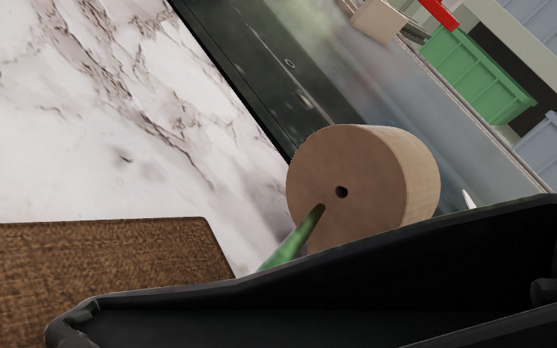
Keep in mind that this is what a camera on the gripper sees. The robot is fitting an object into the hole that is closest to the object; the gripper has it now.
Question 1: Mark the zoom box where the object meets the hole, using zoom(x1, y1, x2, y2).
zoom(270, 150, 380, 260)
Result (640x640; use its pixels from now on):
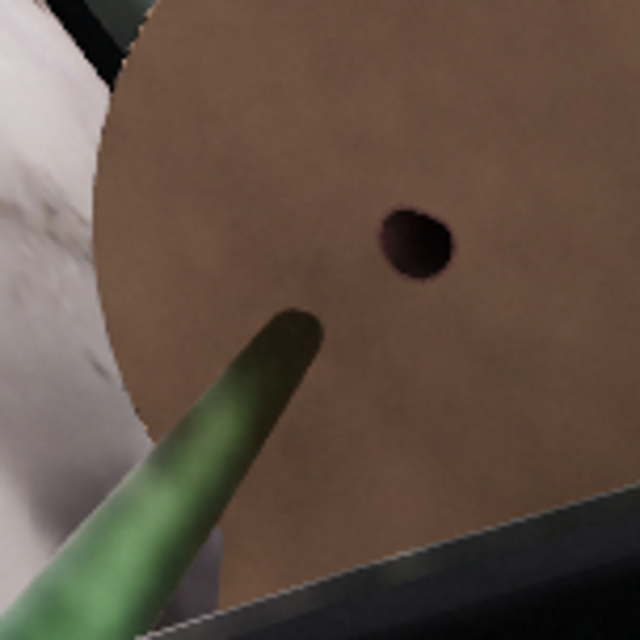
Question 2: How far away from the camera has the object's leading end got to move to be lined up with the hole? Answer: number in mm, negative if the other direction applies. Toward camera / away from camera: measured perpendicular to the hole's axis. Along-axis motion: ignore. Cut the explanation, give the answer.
0.2
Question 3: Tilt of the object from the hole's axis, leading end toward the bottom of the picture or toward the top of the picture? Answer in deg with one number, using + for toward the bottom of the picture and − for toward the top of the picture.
-15
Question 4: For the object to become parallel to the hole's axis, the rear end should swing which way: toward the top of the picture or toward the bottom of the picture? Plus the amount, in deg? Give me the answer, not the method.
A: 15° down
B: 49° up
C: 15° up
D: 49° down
C
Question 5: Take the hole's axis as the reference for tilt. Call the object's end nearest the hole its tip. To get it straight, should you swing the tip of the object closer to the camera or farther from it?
closer
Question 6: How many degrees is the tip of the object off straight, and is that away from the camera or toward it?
13°, away from the camera
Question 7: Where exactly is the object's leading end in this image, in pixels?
x=302, y=324
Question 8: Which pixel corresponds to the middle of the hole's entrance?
x=415, y=245
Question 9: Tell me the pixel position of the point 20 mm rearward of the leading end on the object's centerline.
x=206, y=462
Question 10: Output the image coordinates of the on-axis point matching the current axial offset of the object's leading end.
x=286, y=271
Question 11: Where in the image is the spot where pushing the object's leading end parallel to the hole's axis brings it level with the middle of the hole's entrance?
x=430, y=293
